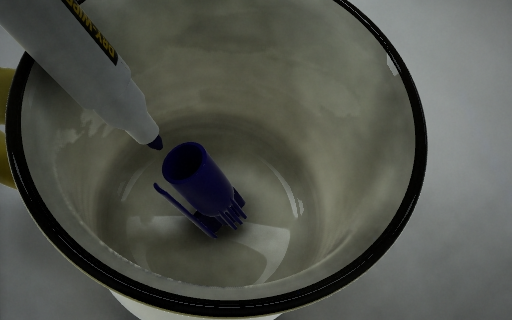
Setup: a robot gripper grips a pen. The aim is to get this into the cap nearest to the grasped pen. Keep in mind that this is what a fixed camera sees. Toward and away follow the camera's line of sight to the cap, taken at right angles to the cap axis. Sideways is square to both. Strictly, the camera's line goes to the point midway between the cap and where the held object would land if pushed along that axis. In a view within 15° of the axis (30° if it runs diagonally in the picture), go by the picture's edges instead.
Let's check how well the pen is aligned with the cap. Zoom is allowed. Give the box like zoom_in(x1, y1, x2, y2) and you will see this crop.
zoom_in(90, 90, 220, 220)
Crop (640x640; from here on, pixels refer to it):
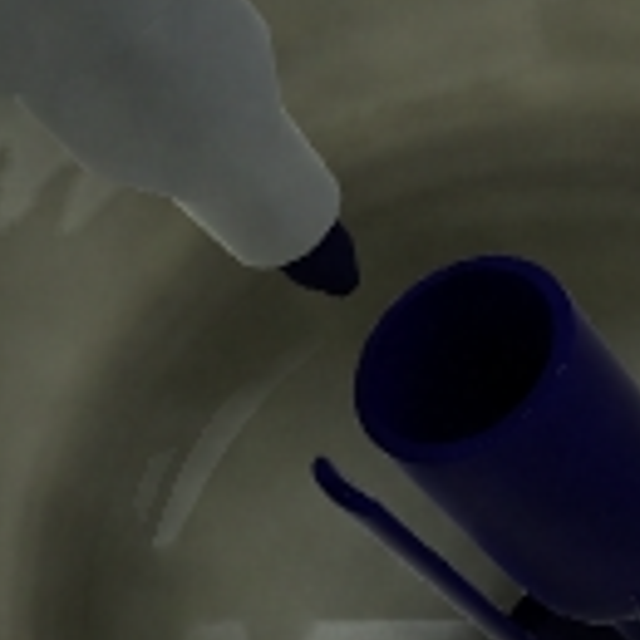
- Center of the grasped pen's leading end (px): (349, 288)
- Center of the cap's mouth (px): (460, 354)
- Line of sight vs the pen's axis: 47.0°
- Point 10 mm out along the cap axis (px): (383, 268)
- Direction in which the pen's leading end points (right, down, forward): [0.33, 0.53, 0.78]
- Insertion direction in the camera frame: [0.34, 0.52, 0.78]
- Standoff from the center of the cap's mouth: 10.5 mm
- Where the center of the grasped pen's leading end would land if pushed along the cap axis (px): (432, 378)
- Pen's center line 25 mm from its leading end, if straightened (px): (105, 24)
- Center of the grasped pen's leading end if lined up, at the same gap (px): (378, 263)
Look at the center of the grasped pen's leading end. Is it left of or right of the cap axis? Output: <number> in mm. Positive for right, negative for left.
-2.3
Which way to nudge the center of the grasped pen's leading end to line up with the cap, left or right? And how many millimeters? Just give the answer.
Right, 2.3 mm
